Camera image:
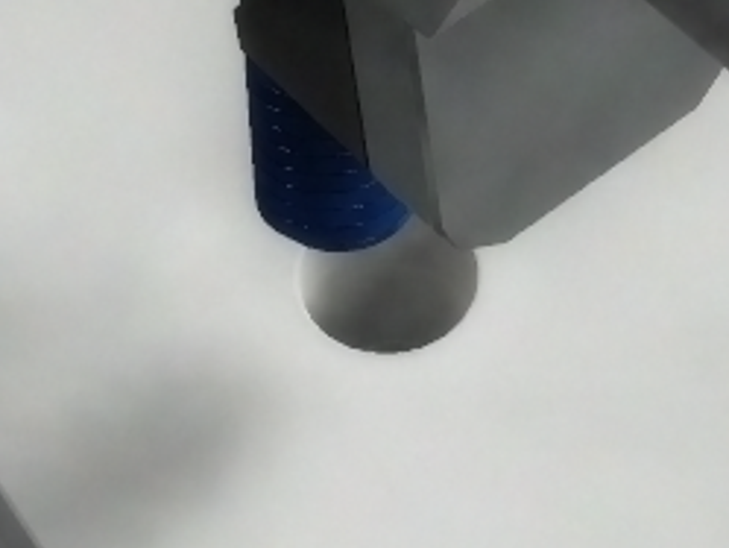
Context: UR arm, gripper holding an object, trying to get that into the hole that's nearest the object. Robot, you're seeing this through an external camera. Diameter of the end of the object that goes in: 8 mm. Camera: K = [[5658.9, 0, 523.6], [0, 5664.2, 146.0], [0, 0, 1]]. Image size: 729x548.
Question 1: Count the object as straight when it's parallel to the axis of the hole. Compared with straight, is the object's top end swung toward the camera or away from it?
The top end is swung away from the camera.

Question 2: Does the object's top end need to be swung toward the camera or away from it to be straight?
The top end needs to be swung toward the camera.

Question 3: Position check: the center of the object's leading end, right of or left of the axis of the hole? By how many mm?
Left, 2.3 mm

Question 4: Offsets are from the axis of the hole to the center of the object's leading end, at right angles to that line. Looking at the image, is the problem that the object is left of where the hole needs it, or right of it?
It's left of it.

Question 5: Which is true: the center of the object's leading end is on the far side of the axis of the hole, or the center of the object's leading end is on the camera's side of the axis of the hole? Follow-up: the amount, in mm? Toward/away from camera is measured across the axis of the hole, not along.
Camera's side, 1.9 mm
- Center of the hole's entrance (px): (387, 275)
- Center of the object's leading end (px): (336, 196)
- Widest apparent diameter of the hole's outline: 177 px
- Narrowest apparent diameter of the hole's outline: 148 px
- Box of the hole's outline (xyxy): [299, 201, 475, 350]
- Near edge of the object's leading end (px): (339, 258)
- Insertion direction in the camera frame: [0.01, 0.55, 0.83]
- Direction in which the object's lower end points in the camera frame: [0.02, 0.68, 0.74]
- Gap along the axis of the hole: 10.4 mm
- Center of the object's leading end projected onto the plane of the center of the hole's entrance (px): (343, 309)
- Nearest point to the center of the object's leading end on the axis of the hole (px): (381, 161)
